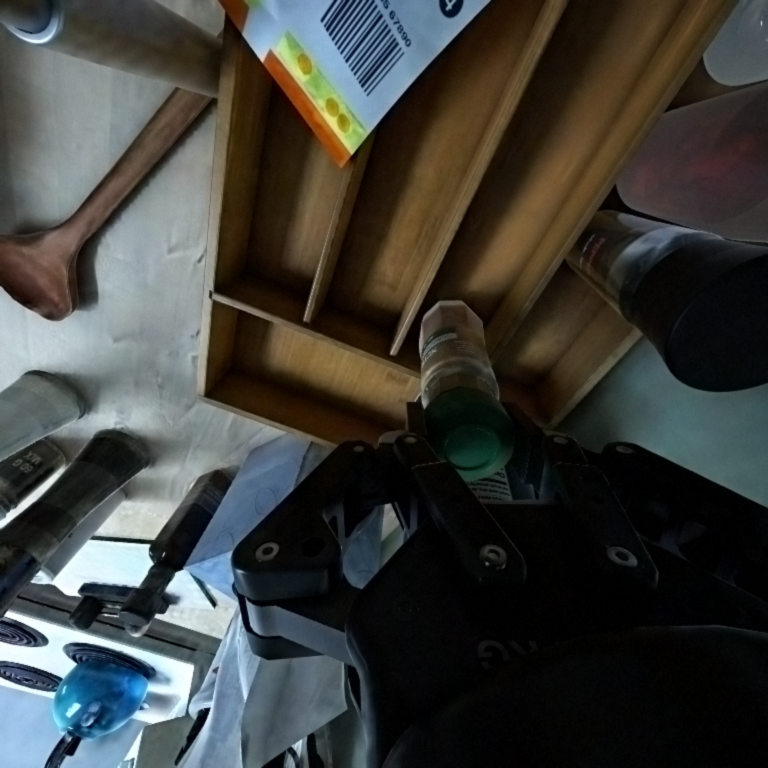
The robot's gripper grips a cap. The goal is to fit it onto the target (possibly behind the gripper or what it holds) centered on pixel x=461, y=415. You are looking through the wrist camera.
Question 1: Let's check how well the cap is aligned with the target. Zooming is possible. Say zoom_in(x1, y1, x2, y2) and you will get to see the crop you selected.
zoom_in(390, 350, 550, 510)
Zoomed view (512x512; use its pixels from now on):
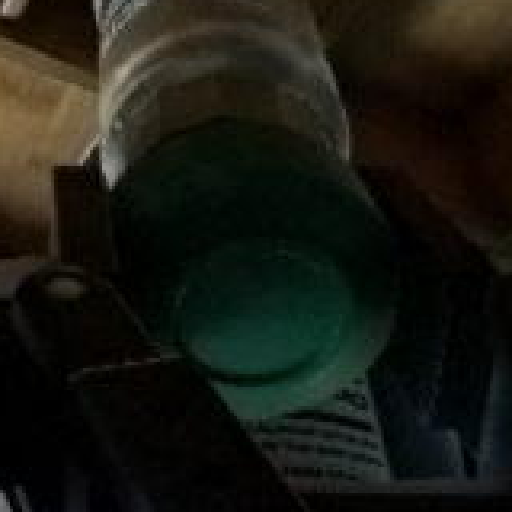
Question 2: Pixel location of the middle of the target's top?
[229, 209]
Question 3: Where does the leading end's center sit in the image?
[231, 242]
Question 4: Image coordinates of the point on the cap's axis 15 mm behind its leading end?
[250, 303]
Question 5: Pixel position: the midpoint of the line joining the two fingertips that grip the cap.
[220, 221]
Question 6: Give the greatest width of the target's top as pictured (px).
231 px
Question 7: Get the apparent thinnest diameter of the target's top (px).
175 px
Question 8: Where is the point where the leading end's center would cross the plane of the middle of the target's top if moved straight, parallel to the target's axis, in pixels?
[225, 200]
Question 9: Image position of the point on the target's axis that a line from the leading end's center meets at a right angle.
[234, 252]
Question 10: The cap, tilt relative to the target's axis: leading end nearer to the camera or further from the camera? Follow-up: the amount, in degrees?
Further, 6°
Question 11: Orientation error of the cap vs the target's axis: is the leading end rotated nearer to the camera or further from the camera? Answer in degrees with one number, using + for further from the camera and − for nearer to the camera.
6
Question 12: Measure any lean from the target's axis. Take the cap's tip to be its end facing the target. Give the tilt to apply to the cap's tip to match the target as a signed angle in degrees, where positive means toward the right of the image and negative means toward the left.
+6°
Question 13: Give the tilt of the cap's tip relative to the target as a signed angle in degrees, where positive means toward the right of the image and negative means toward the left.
-6°
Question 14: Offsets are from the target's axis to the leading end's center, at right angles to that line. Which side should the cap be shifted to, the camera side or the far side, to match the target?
The far side, 2.0 mm.
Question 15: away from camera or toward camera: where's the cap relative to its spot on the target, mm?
toward camera, 2.0 mm
